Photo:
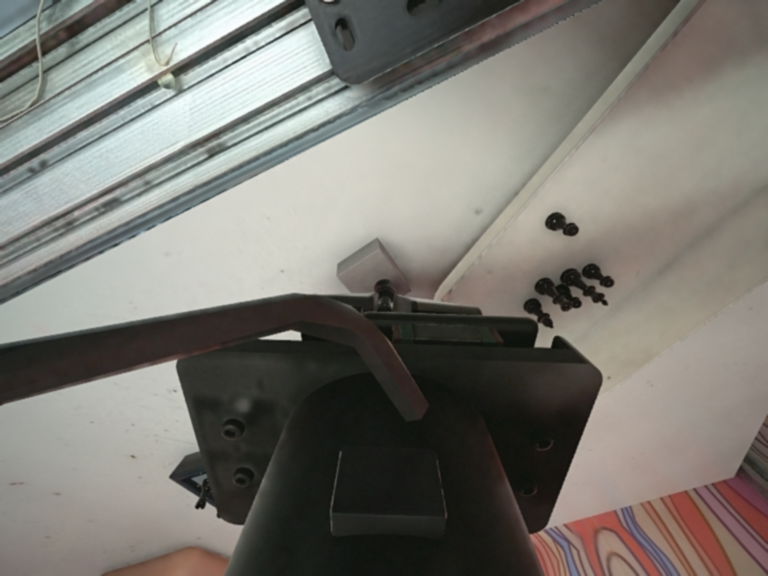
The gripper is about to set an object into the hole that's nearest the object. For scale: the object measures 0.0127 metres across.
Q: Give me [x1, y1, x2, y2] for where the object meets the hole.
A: [340, 240, 440, 340]
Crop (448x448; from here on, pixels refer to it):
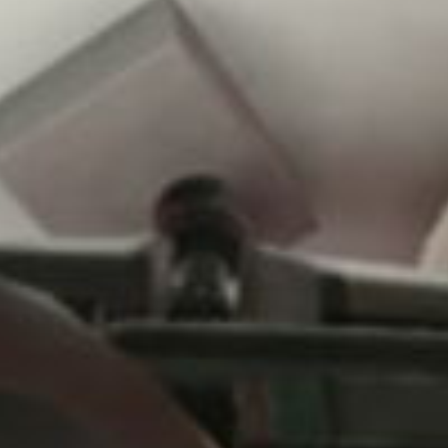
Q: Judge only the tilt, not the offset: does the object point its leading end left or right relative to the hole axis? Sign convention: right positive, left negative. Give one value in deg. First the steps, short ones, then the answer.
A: Leading end at (204, 238)
10 mm back along its center line: (202, 277)
If it were straight, that would be at (212, 277)
The difference has a component of 9.8 px left
At about 7.42 px/mm, that's 9.8 / 7.42 = 1.3 mm
Its tail end leans asin(1.3 / 10) = 7° that way, so its leading end points right
Answer: 7
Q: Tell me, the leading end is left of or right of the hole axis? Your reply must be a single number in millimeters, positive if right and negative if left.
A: 0.3
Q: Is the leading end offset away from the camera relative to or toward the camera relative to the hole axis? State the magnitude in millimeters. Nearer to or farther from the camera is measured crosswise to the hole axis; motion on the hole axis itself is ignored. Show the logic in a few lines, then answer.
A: Leading end at (204, 238), hole at (197, 214)
Gap along the axis ≈ 9.9 mm
Pushed straight in, it lands at (197, 202)
Its miss has a component of 11.4 px toward the camera
Scale that way ≈ 5.74 px/mm
Offset = 11.4 / 5.74 = 2.0 mm
Answer: Toward, 2.0 mm
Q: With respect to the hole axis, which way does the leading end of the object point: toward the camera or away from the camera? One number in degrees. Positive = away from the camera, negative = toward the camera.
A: 2
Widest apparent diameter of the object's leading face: 89 px
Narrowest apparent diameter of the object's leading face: 75 px
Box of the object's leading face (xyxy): [160, 199, 249, 275]
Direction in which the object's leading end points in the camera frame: [0.04, -0.51, 0.86]
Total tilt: 8 degrees
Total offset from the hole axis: 2.0 mm
